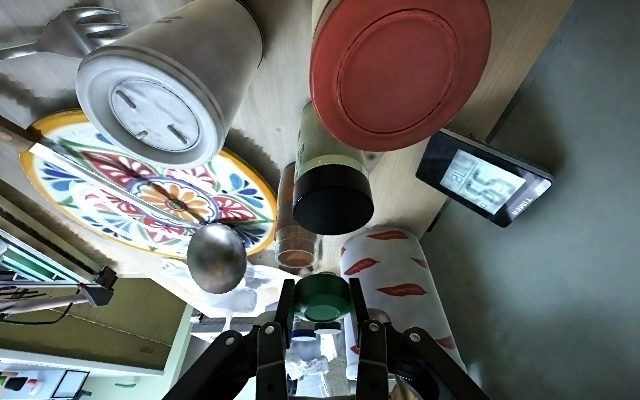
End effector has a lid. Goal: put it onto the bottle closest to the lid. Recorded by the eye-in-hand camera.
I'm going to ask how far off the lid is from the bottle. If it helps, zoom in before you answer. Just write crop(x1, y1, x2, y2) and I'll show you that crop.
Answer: crop(270, 190, 410, 330)
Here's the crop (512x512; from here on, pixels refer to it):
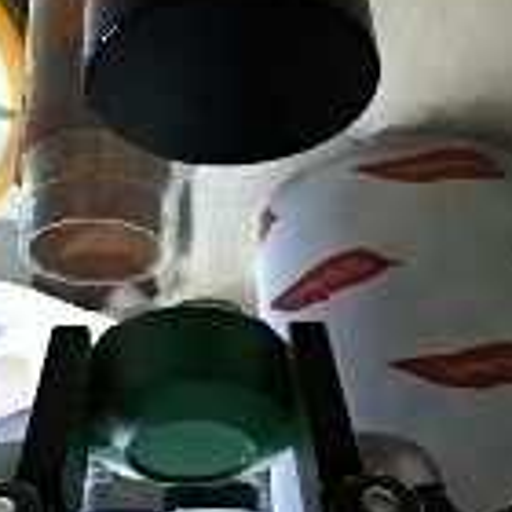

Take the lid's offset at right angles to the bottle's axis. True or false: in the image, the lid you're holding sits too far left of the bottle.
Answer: False

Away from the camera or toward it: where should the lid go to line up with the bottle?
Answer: Away from it

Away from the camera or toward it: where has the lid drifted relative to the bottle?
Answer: Toward it

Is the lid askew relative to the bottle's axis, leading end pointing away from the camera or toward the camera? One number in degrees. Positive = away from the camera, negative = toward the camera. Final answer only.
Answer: 11.8

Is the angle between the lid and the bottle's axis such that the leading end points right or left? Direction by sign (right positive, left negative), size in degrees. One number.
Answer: 0.4
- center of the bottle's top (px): (95, 254)
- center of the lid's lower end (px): (188, 365)
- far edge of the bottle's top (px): (98, 286)
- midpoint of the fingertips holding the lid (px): (189, 359)
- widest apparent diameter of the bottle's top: 152 px
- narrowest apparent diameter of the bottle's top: 68 px
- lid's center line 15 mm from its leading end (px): (190, 441)
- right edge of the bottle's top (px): (172, 255)
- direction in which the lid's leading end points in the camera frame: [-0.02, -0.61, 0.79]
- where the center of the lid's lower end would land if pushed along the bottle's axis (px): (186, 233)
